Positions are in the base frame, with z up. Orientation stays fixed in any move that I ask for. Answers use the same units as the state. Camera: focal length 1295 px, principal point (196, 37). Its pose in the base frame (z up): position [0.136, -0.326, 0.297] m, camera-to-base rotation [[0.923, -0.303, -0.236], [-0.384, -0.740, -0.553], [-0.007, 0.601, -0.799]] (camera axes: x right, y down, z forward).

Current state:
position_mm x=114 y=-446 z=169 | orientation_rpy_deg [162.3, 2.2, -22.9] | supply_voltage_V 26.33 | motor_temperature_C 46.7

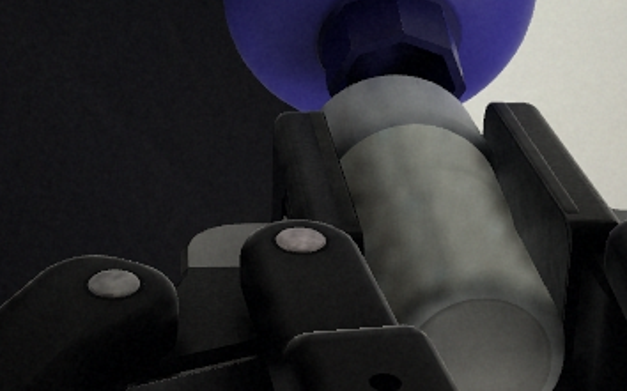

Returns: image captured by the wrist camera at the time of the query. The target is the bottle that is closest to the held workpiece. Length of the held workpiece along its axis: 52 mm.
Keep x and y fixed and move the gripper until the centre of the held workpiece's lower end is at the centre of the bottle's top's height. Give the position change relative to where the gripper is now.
x=0 y=0 z=-11
